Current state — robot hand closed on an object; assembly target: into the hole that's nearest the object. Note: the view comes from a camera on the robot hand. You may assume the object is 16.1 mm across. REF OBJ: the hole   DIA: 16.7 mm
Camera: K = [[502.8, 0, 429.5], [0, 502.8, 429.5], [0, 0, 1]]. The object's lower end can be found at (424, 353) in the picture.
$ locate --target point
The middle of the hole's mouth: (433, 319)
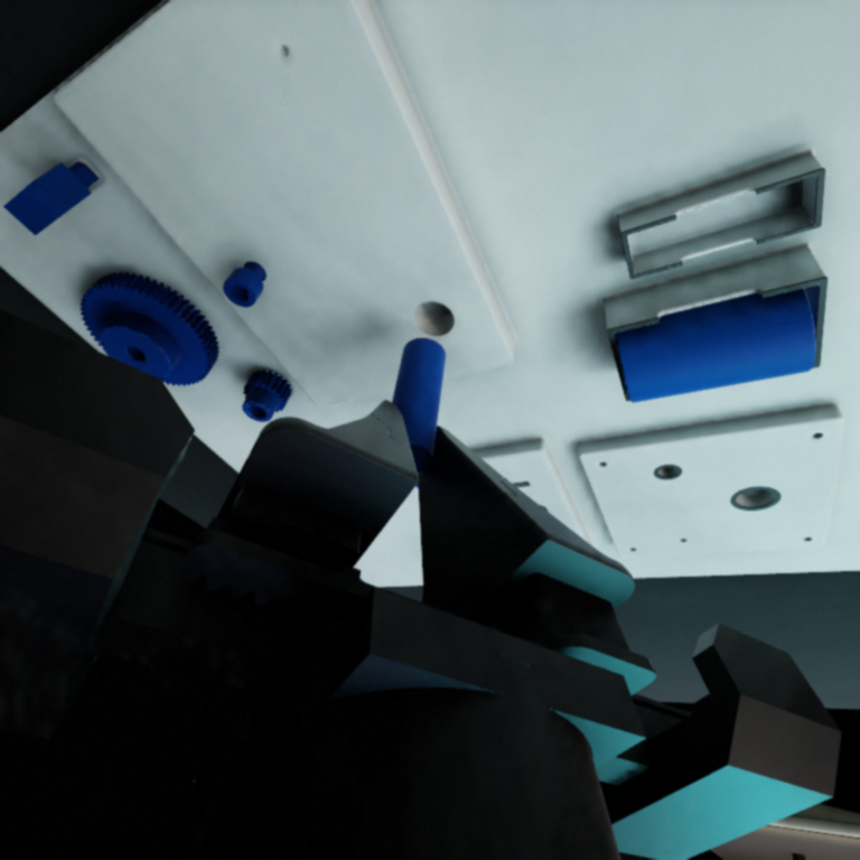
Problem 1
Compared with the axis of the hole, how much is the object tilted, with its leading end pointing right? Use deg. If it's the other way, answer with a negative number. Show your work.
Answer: Leading end at (424, 353)
30 mm back along its center line: (414, 413)
If it were straight, that would be at (408, 412)
The difference has a component of 5.5 px right
At about 2.98 px/mm, that's 5.5 / 2.98 = 1.8 mm
Its back end leans asin(1.8 / 30) = 3° that way, so its leading end points left
=> -3
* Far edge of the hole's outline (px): (428, 335)
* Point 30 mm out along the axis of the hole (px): (419, 370)
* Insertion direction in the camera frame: [0.17, -0.75, 0.64]
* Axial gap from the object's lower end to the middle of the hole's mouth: 21.2 mm
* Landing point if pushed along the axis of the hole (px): (434, 319)
